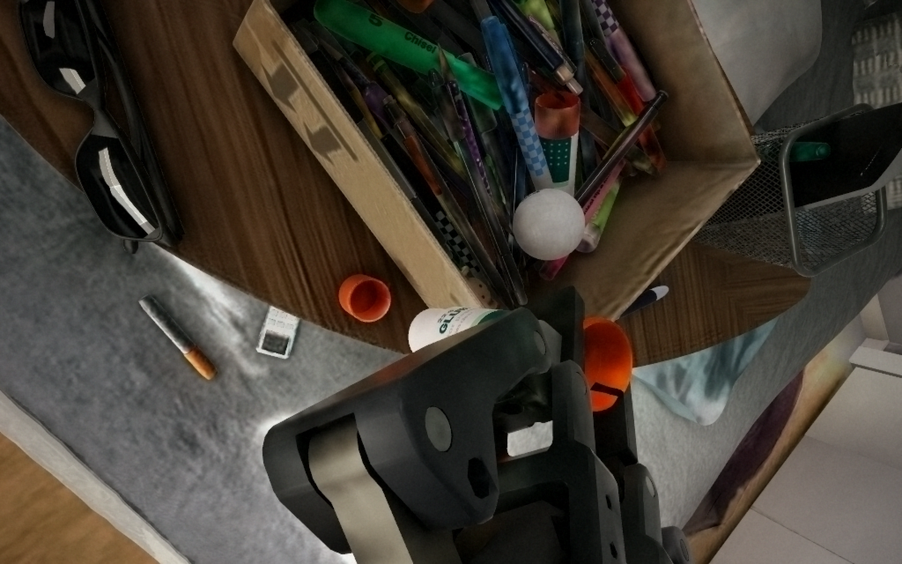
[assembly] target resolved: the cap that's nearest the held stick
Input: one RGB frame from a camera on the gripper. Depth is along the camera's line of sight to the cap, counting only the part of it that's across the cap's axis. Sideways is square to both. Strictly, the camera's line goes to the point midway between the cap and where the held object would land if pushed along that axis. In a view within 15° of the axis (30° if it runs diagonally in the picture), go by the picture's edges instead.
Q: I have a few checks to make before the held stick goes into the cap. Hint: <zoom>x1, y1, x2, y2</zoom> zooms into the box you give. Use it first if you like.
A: <zoom>270, 210, 490, 430</zoom>
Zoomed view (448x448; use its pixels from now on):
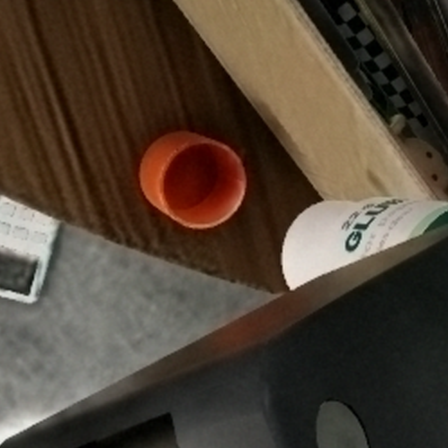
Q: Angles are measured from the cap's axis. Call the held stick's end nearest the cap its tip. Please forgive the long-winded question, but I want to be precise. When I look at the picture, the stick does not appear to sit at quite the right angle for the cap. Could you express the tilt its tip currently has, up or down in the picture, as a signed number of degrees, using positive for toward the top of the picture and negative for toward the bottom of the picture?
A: -8°
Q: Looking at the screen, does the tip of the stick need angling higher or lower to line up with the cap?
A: Higher
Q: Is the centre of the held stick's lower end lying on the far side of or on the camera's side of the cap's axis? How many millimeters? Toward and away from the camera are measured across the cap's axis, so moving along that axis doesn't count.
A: camera's side, 4 mm
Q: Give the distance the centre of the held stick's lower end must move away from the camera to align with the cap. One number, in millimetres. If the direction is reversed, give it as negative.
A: +4
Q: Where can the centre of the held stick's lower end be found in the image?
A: (331, 255)
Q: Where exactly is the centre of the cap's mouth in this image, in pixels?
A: (203, 184)
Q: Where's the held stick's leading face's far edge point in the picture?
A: (374, 277)
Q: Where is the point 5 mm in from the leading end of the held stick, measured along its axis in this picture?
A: (343, 257)
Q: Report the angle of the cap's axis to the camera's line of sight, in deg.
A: 19 deg
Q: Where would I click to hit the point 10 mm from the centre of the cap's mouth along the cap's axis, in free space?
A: (213, 189)
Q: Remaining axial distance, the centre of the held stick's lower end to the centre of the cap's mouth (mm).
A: 104 mm
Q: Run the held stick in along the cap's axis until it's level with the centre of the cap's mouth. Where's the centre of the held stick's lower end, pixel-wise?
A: (190, 182)
